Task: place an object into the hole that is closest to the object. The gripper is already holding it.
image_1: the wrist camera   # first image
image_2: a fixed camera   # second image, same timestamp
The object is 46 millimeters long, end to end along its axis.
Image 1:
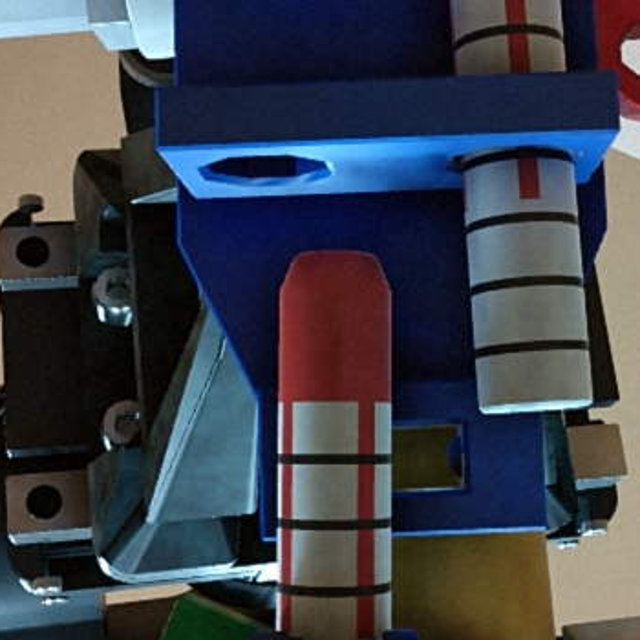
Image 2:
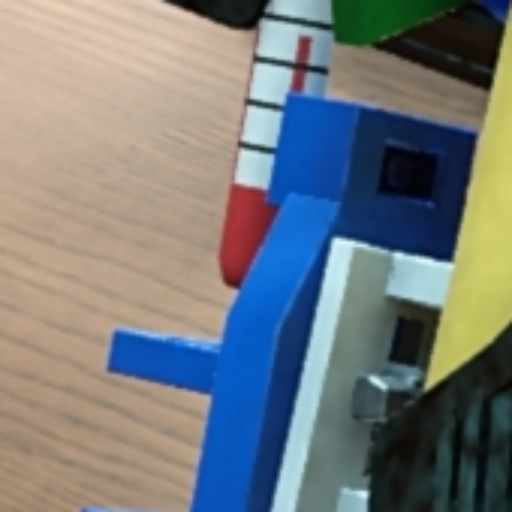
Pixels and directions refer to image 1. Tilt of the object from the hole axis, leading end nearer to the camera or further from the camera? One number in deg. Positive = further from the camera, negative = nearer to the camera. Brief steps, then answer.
Leading end at (336, 255)
30 mm back along its center line: (333, 631)
If it were straight, that would be at (354, 631)
The difference has a component of 0.9 px further from the camera
At about 1.73 px/mm, that's 0.9 / 1.73 = 0.5 mm
Its tail end leans asin(0.5 / 30) = 1° that way, so its leading end points nearer to the camera
Answer: -1
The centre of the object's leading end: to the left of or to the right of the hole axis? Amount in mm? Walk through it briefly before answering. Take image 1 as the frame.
Leading end at (336, 255), hole at (267, 170)
Gap along the axis ≈ 7.2 mm
Pushed straight in, it lands at (331, 168)
Its miss has a component of 64.7 px to the right
Scale that way ≈ 12.3 px/mm
Offset = 64.7 / 12.3 = 5.3 mm
Answer: right, 5.3 mm
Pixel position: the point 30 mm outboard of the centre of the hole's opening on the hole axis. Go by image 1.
(283, 543)
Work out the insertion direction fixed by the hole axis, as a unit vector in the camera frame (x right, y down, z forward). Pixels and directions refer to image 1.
[-0.05, -0.99, 0.10]
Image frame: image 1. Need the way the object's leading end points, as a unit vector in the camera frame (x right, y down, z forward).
[0.00, -1.00, 0.09]
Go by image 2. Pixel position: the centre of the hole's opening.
(206, 345)
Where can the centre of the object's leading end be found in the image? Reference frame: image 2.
(251, 290)
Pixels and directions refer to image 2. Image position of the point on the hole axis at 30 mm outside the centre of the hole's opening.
(257, 88)
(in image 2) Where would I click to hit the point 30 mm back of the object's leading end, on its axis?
(296, 34)
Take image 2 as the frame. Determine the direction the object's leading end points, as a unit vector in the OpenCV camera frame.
[-0.18, 0.98, 0.07]
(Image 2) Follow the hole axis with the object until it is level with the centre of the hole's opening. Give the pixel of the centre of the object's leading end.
(239, 351)
